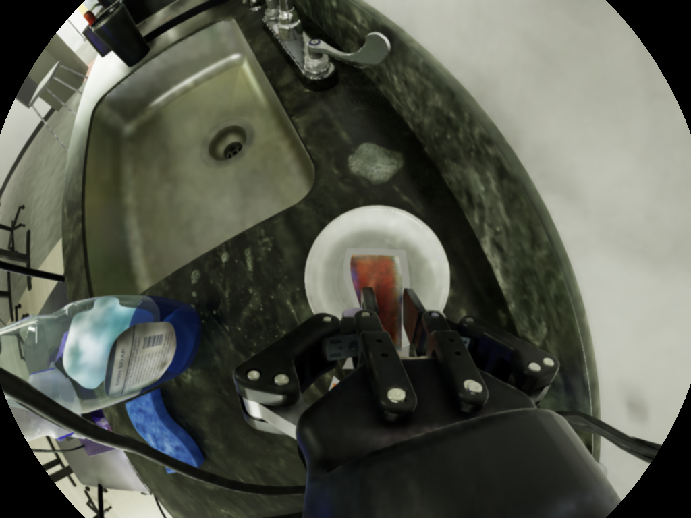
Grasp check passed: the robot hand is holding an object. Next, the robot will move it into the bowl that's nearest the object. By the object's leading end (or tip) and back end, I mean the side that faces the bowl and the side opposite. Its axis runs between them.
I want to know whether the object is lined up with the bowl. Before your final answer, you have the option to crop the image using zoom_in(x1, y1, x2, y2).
zoom_in(150, 50, 540, 440)
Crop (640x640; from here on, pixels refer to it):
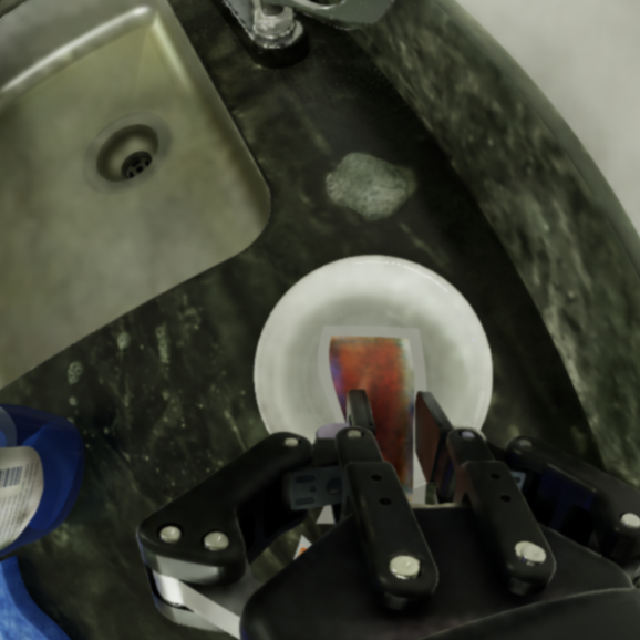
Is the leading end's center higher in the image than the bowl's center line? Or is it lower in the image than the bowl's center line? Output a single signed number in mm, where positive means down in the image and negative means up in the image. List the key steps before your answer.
Leading end at (367, 427), bowl at (378, 372)
Gap along the axis ≈ 27.0 mm
Pushed straight in, it lands at (360, 424)
Its miss has a component of 51.3 px down in the image
Scale that way ≈ 2.11 px/mm
Offset = 51.3 / 2.11 = 24.3 mm
Answer: 24.3
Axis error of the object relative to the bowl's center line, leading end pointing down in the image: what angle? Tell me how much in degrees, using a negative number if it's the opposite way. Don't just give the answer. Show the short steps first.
Leading end at (367, 427)
10 mm back along its center line: (370, 420)
If it were straight, that would be at (370, 429)
The difference has a component of 8.6 px up in the image
At about 2.59 px/mm, that's 8.6 / 2.59 = 3.3 mm
Its back end leans asin(3.3 / 10) = 19° that way, so its leading end points down in the image
Answer: 19
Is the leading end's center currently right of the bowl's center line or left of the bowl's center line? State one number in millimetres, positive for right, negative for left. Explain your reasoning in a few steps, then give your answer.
Leading end at (367, 427), bowl at (378, 372)
Gap along the axis ≈ 27.0 mm
Pushed straight in, it lands at (360, 424)
Its miss has a component of 17.8 px left
Scale that way ≈ 2.1 px/mm
Offset = 17.8 / 2.1 = 8.5 mm
Answer: -8.5
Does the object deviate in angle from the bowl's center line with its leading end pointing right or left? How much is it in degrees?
1 degree left
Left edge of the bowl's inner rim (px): (258, 372)
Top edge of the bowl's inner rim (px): (375, 258)
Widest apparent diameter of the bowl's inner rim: 232 px
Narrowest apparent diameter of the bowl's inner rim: 227 px
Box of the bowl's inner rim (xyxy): [259, 259, 488, 490]
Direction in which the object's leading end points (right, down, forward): [-0.02, 0.47, 0.88]
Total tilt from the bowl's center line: 20 degrees
